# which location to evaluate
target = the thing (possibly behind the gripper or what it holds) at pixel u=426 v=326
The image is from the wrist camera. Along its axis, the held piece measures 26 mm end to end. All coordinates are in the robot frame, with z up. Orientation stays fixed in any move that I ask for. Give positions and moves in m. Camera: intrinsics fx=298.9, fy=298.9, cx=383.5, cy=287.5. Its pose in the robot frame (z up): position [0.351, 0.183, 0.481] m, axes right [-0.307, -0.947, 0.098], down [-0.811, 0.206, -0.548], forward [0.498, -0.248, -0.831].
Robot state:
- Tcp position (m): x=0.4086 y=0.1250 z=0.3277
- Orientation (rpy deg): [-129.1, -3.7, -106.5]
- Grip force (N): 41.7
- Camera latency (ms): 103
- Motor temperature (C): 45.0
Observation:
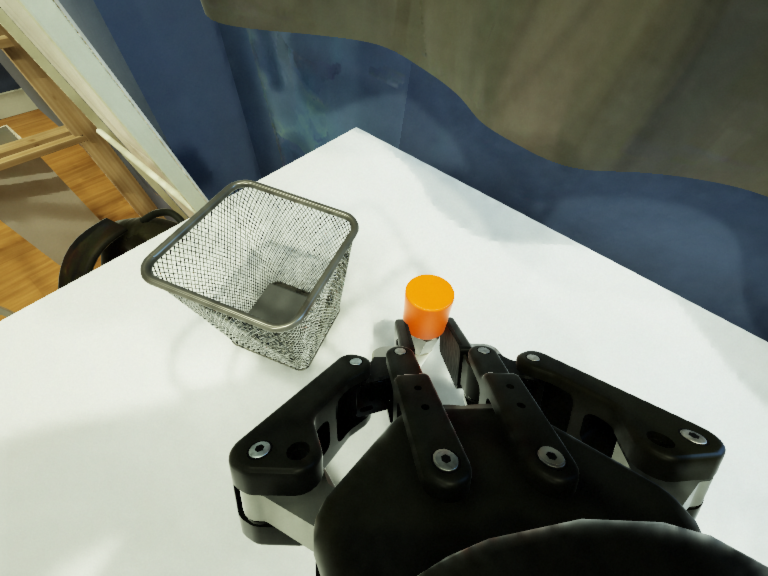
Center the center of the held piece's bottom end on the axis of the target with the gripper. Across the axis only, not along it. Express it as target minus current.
x=-0.0010 y=-0.0022 z=0.0000
